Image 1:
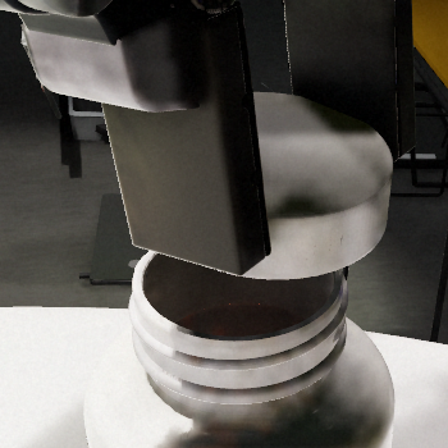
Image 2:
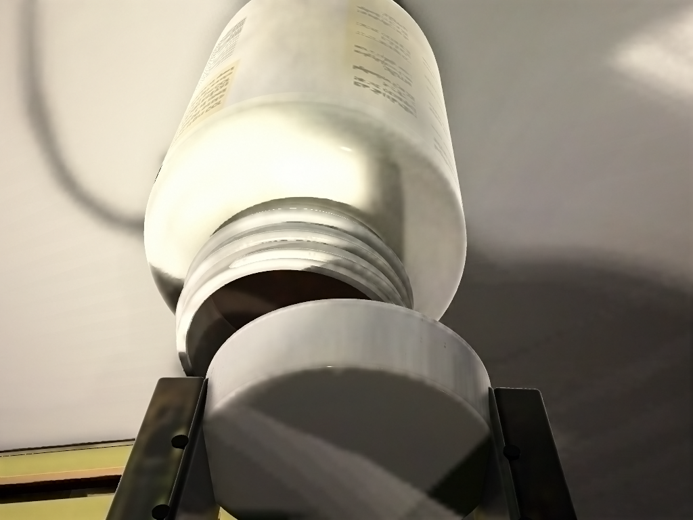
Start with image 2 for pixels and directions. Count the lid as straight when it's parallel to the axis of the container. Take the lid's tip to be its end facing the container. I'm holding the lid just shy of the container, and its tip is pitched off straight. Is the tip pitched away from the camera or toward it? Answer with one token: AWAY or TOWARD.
TOWARD
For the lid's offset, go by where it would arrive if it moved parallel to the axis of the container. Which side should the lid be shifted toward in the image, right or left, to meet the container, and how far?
Left, 9 mm
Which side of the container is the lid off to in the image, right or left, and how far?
Right, 9 mm
